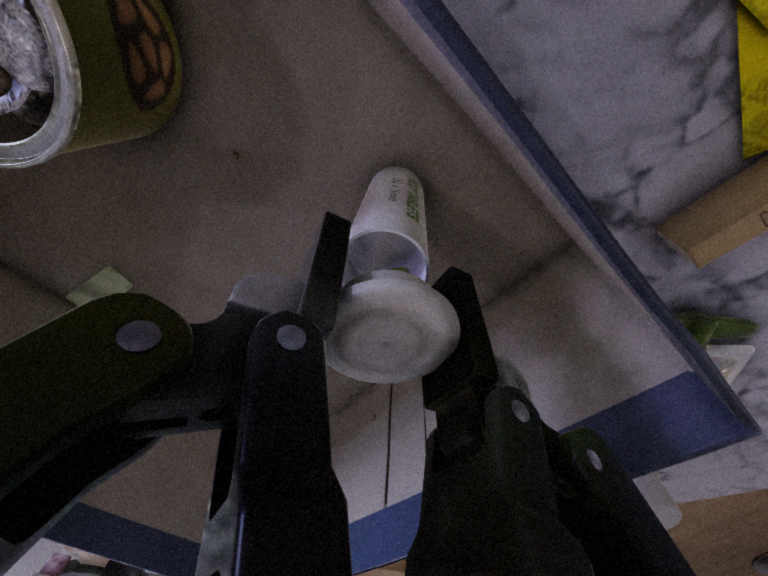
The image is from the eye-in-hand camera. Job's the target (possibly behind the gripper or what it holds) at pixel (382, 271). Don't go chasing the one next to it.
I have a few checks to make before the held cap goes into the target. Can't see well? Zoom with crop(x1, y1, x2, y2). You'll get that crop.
crop(270, 180, 500, 410)
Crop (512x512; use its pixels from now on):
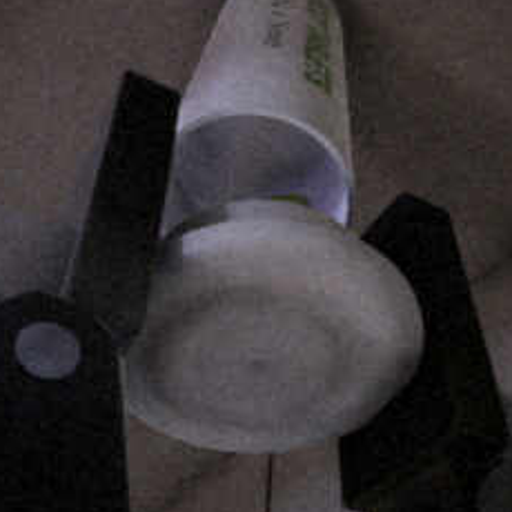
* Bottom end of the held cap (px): x=258, y=291
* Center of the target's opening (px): x=250, y=204
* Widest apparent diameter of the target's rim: 194 px
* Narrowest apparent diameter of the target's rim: 166 px
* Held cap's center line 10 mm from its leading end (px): x=261, y=355
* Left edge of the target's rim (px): x=154, y=190
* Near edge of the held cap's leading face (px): x=275, y=200
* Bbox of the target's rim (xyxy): [154, 114, 348, 283]
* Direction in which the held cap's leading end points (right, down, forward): [-0.02, -0.64, 0.77]
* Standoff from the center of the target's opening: 21.4 mm
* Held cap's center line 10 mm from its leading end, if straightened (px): x=251, y=347
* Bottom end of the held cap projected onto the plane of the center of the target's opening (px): x=270, y=202

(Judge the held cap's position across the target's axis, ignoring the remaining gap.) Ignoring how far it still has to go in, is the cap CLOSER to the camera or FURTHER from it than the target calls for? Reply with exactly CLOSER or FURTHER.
CLOSER

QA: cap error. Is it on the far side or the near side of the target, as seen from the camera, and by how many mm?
Near side, 0.7 mm

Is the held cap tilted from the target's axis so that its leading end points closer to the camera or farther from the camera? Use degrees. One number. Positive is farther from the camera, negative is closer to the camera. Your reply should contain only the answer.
-7

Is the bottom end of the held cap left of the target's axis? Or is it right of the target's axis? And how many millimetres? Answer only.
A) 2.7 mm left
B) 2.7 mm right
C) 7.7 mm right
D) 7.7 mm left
B

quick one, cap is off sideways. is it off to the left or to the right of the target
to the right
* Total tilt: 9 degrees
